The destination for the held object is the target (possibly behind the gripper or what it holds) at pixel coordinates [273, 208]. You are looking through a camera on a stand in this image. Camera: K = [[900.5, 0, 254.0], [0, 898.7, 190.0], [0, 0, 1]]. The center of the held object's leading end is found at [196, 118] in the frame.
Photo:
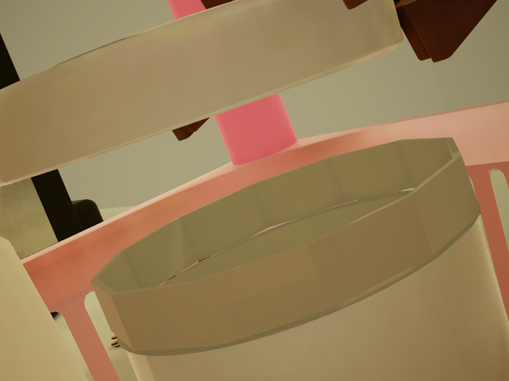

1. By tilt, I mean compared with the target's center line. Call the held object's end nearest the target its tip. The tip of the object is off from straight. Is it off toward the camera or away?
toward

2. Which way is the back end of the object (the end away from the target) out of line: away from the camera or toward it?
Away from the camera

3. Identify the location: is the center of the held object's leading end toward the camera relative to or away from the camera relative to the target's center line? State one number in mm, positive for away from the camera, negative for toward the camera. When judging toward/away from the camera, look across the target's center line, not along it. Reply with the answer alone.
-1.1

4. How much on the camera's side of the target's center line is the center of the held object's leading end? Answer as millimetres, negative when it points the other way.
1.1

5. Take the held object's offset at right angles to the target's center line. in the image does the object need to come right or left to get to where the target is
right

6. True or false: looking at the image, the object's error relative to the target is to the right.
False

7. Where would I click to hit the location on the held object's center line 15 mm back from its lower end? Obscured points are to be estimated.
[171, 48]

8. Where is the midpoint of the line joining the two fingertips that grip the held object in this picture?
[281, 79]

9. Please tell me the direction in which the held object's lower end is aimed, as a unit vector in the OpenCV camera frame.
[0.33, 0.94, 0.12]

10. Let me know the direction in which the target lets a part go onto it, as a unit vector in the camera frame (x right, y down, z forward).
[0.35, 0.92, 0.16]

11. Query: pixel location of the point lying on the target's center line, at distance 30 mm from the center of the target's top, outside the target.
[221, 73]

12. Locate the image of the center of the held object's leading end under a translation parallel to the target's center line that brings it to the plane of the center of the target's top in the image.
[237, 223]

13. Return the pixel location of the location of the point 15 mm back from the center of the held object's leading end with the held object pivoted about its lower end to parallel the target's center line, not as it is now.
[168, 48]
